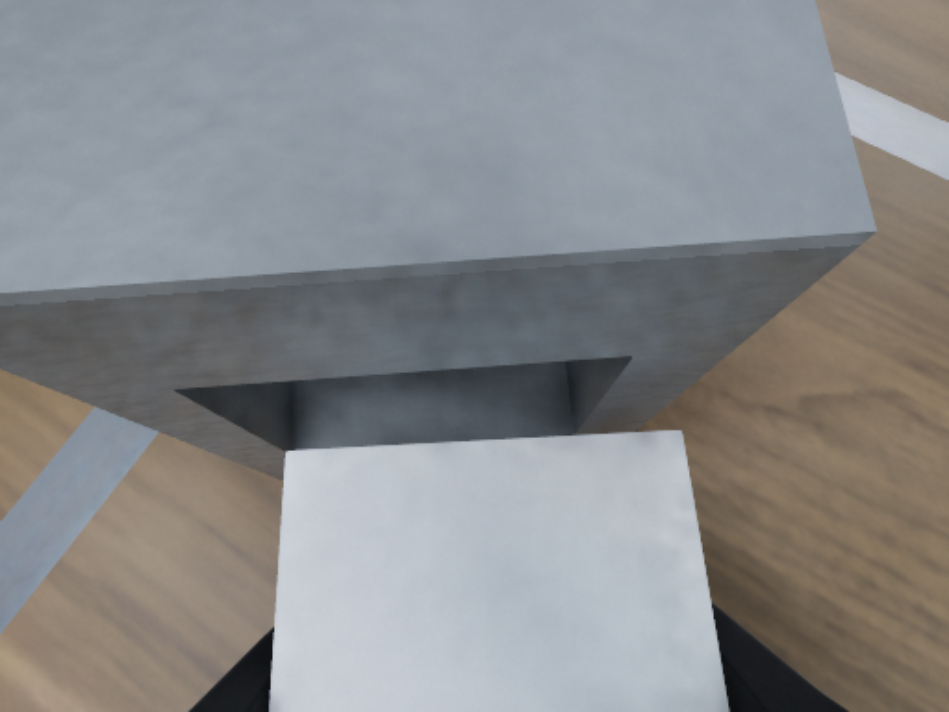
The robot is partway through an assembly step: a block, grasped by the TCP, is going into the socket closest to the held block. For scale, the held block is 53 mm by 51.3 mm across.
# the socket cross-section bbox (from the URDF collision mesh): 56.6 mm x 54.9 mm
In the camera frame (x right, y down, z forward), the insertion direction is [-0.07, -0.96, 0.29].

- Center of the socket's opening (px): [422, 417]
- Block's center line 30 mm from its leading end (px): [496, 675]
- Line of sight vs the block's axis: 78°
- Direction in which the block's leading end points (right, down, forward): [-0.05, -0.92, 0.38]
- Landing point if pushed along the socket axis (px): [482, 422]
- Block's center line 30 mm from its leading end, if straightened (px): [501, 672]
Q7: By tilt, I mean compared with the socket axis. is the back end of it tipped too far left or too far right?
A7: left
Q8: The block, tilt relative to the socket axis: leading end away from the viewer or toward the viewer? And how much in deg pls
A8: Away, 6°
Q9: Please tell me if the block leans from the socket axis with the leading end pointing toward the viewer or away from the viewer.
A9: Away
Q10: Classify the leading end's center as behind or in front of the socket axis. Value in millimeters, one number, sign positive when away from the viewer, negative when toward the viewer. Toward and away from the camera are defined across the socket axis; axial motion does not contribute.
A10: 7.1
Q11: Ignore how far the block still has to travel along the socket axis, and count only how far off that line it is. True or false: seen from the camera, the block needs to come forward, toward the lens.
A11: True
